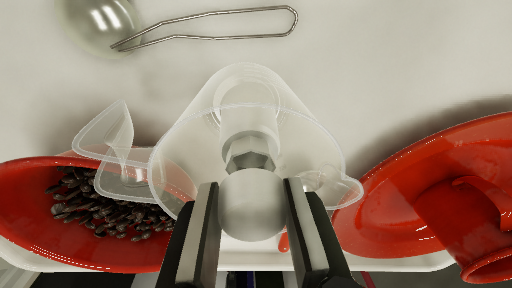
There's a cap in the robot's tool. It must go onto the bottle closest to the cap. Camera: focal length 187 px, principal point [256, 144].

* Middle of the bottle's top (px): [250, 168]
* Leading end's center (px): [252, 194]
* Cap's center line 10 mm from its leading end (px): [253, 212]
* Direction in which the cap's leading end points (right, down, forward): [-0.04, -0.54, 0.84]
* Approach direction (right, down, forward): [-0.06, -0.60, 0.80]
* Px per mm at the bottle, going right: 1.9
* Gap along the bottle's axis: 14.2 mm
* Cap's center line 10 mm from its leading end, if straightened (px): [253, 213]
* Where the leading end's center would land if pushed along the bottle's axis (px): [251, 172]

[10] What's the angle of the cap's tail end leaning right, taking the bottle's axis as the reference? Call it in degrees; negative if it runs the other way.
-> -1

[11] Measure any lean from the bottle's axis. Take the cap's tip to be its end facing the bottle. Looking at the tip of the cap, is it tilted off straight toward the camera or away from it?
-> Away

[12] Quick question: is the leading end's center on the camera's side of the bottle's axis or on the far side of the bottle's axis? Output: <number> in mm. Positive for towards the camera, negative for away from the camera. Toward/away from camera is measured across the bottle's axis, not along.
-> -3.0

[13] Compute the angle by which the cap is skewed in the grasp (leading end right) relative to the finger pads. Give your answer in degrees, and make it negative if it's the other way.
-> 0
